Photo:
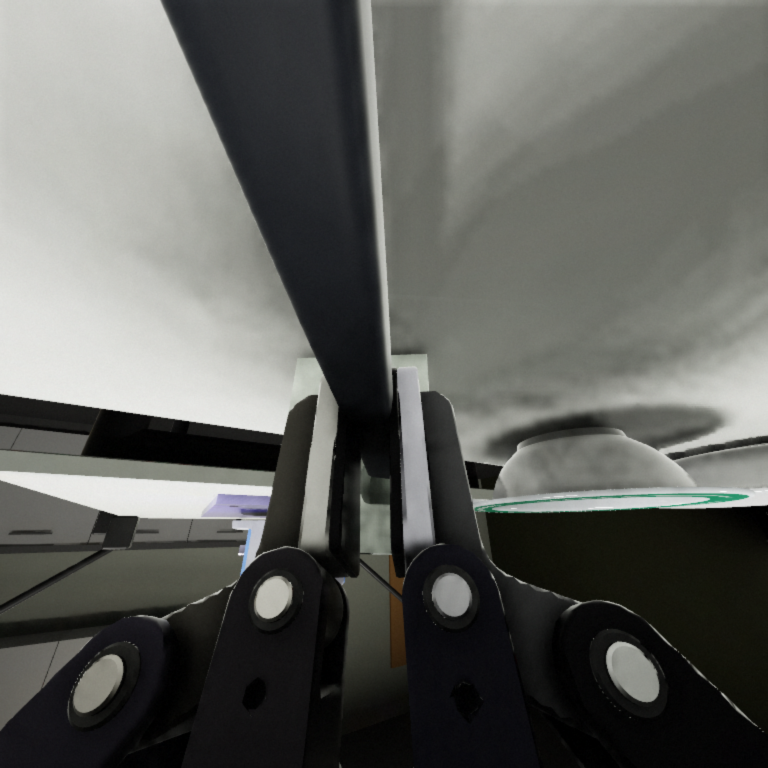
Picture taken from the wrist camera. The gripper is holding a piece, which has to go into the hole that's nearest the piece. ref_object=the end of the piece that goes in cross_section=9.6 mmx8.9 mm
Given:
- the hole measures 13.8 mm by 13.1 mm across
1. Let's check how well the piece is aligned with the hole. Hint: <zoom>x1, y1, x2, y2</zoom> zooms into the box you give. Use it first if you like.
<zoom>310, 410, 440, 540</zoom>
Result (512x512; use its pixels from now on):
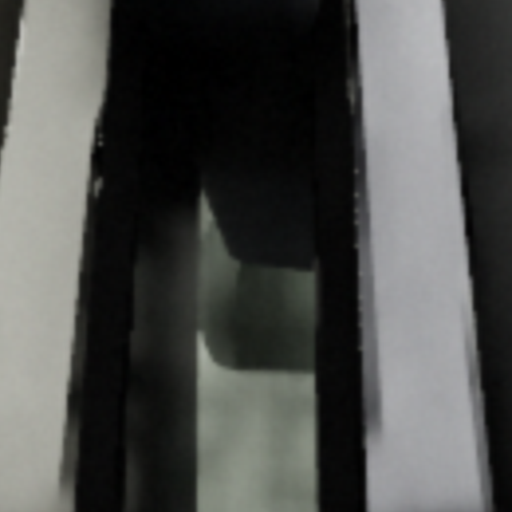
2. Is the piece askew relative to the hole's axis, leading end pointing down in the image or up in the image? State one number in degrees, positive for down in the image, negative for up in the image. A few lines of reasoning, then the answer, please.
Leading end at (284, 218)
30 mm back along its center line: (249, 72)
If it were straight, that would be at (237, 118)
The difference has a component of 46.0 px up in the image
At about 16.17 px/mm, that's 46.0 / 16.17 = 2.8 mm
Its back end leans asin(2.8 / 30) = 5° that way, so its leading end points down in the image
So: 5
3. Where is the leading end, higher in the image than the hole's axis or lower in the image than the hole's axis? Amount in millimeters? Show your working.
Leading end at (284, 218), hole at (284, 287)
Gap along the axis ≈ 2.5 mm
Pushed straight in, it lands at (287, 224)
Its miss has a component of 62.6 px up in the image
Scale that way ≈ 12.41 px/mm
Offset = 62.6 / 12.41 = 5.0 mm
So: higher, 5.0 mm
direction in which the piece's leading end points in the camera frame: [0.07, 0.53, 0.85]
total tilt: 6°
